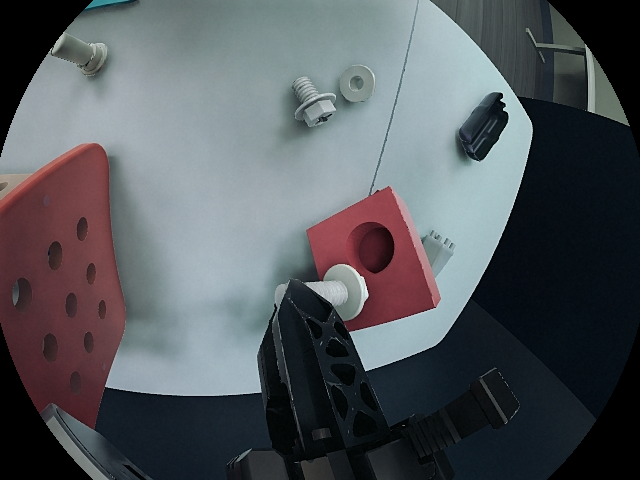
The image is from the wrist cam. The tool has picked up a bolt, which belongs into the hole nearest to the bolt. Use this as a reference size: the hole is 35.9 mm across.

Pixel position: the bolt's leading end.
(354, 290)
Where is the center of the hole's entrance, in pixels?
(368, 247)
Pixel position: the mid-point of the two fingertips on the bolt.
(288, 292)
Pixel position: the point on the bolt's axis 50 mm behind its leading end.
(287, 298)
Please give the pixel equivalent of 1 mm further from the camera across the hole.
1.4
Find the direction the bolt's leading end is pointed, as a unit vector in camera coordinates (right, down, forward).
[0.75, 0.07, 0.65]
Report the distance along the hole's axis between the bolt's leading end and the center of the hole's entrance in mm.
11 mm
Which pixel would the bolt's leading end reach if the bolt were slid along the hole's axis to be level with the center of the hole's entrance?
(361, 289)
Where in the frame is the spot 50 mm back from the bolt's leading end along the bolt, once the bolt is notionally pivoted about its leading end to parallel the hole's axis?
(306, 298)
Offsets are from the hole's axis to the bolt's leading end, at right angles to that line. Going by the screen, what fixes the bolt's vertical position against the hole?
Bring it higher
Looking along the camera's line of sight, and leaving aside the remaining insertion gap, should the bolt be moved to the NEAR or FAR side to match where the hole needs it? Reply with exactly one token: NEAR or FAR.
NEAR
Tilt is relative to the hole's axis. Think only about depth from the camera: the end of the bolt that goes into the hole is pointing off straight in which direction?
Toward the camera
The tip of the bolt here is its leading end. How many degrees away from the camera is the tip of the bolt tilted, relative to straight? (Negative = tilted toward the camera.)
-15°
